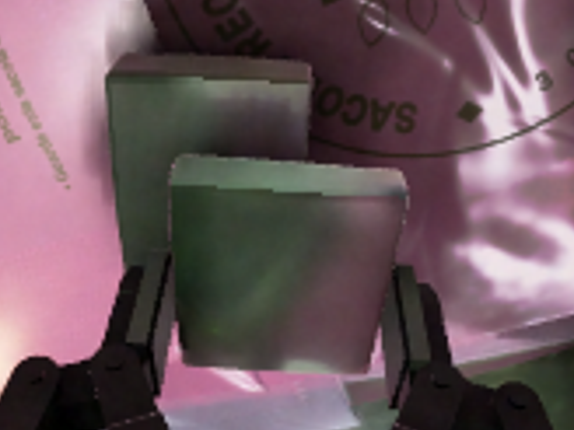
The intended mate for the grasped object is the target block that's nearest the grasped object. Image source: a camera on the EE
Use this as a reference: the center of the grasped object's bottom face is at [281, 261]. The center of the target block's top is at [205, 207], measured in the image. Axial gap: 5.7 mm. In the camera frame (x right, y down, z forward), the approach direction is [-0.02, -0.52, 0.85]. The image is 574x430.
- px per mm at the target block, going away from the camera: 2.9
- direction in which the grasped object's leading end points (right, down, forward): [-0.03, -0.58, 0.81]
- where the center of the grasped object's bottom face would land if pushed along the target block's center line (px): [282, 250]

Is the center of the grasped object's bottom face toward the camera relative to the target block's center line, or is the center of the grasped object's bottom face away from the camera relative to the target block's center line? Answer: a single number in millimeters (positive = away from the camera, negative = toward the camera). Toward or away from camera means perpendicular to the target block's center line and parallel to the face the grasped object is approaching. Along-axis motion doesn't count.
+10.9

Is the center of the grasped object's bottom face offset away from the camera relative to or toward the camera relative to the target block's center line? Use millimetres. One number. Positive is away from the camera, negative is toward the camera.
+10.9

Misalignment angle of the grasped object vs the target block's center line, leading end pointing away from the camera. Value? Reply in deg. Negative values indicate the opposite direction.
-4.1

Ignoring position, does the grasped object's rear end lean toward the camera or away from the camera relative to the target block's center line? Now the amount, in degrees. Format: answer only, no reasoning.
away, 4.1 degrees

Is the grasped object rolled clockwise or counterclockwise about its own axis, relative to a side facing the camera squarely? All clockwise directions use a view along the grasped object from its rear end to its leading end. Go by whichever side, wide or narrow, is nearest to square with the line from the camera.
clockwise

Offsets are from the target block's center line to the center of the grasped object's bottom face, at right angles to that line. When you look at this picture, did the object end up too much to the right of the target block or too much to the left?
right

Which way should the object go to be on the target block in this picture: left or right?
left
